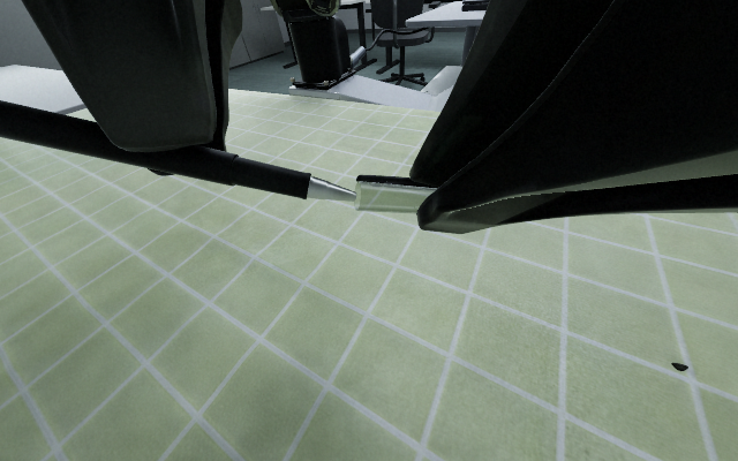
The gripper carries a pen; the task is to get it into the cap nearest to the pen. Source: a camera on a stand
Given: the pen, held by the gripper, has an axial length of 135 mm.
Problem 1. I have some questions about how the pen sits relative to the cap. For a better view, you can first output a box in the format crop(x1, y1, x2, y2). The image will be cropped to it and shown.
crop(270, 130, 390, 250)
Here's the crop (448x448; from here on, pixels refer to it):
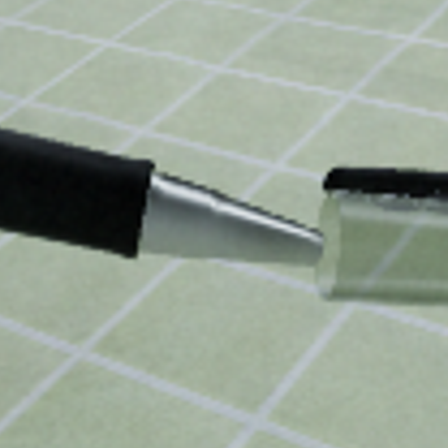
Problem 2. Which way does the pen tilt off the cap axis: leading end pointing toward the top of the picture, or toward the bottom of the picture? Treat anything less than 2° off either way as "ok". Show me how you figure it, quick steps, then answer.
Leading end at (321, 250)
20 mm back along its center line: (89, 198)
If it were straight, that would be at (85, 233)
The difference has a component of 34.9 px toward the top of the picture
At about 12.19 px/mm, that's 34.9 / 12.19 = 2.9 mm
Its back end leans asin(2.9 / 20) = 8° that way, so its leading end points toward the bottom of the picture
=> down
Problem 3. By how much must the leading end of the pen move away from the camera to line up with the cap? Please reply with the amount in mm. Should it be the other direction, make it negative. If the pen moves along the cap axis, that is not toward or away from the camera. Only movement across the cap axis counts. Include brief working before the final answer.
Leading end at (321, 250), cap at (326, 246)
Gap along the axis ≈ 0.5 mm
Pushed straight in, it lands at (326, 250)
Its miss has a component of 0.5 px further from the camera
Scale that way ≈ 2.55 px/mm
Offset = 0.5 / 2.55 = 0.2 mm
=> -0.2
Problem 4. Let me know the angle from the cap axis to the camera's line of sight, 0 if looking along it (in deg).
77°
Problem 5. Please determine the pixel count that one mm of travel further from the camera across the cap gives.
2.6
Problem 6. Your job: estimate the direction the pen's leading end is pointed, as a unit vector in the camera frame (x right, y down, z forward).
[0.95, 0.18, 0.24]
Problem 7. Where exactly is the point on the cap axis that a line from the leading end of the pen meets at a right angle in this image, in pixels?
(321, 246)
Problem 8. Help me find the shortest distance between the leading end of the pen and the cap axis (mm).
0.4 mm
